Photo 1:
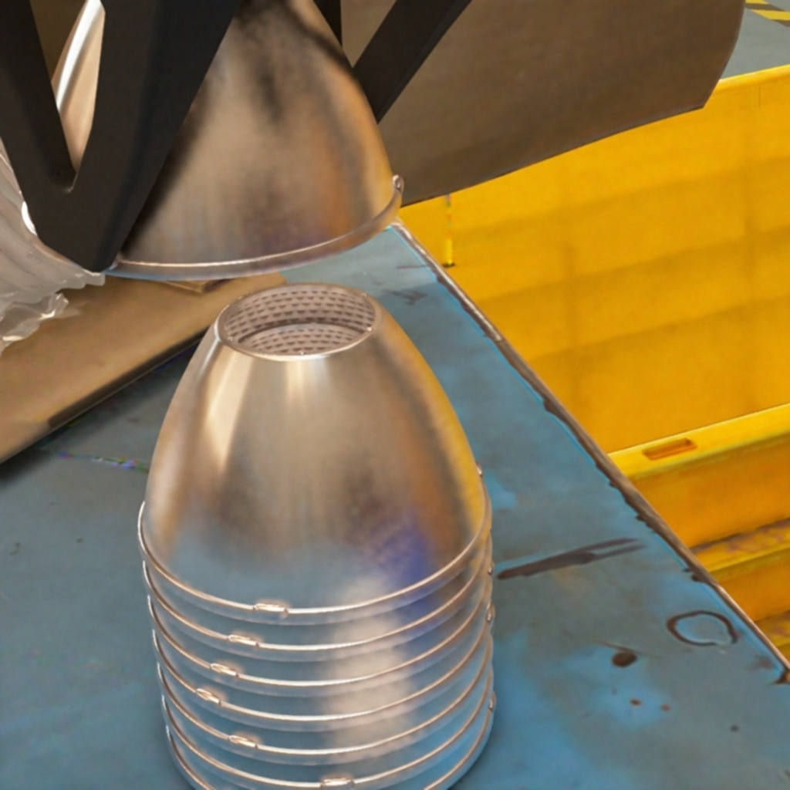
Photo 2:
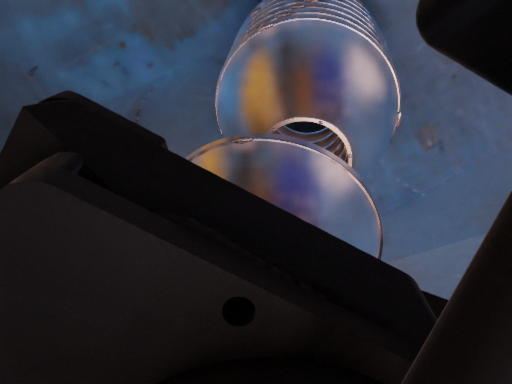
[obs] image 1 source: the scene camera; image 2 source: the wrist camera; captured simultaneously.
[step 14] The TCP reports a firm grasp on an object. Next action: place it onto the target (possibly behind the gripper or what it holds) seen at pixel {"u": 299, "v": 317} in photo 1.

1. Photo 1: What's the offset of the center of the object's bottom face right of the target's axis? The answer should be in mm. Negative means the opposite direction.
-14.3

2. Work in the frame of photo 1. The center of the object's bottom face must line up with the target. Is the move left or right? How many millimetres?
14.3 mm right

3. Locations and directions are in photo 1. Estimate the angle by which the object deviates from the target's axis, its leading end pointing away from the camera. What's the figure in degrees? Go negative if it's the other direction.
-1

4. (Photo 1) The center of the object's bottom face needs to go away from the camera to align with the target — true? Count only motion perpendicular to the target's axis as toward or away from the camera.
no

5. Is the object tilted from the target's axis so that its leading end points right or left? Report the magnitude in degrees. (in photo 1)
1° left
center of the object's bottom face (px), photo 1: (213, 205)
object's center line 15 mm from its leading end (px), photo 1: (207, 129)
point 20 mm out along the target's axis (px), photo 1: (292, 218)
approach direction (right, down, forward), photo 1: [0.04, 0.87, 0.49]
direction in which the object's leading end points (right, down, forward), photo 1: [0.02, 0.88, 0.47]
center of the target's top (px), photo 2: (303, 162)
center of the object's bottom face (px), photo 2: (266, 237)
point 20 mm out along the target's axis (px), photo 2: (301, 194)
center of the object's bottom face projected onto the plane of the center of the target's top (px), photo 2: (270, 205)
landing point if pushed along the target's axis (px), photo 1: (222, 292)
